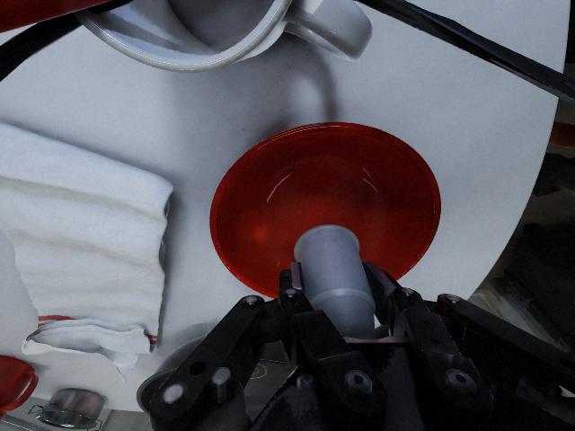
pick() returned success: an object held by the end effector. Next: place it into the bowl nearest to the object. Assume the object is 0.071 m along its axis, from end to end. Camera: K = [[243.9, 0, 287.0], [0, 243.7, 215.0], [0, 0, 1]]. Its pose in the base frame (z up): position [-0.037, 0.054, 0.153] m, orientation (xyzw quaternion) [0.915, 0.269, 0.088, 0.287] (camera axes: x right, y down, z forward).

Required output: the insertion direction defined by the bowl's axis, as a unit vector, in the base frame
[0.00, 0.00, -1.00]
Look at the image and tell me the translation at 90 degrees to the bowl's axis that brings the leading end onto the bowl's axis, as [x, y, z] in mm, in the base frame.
[-5.0, 4.2, 0.0]
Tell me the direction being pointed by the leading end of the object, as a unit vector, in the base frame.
[0.00, -0.01, -1.00]
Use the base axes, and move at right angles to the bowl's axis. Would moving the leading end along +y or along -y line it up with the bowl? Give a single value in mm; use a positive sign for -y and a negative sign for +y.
-4
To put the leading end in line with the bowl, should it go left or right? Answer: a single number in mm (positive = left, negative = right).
0
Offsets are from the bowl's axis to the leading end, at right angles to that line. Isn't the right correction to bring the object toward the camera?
Yes
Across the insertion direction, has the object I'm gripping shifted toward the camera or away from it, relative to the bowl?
It has shifted away from the camera.
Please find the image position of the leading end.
[326, 249]
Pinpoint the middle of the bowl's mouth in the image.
[323, 238]
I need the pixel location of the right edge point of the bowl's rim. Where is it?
[434, 218]
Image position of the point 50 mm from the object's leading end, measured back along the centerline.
[339, 310]
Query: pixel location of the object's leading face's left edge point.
[294, 254]
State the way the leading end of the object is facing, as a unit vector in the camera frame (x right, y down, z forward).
[-0.01, -0.57, 0.82]
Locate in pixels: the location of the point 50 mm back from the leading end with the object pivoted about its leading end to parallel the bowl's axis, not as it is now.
[338, 310]
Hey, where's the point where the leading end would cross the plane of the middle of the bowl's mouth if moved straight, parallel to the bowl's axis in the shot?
[325, 244]
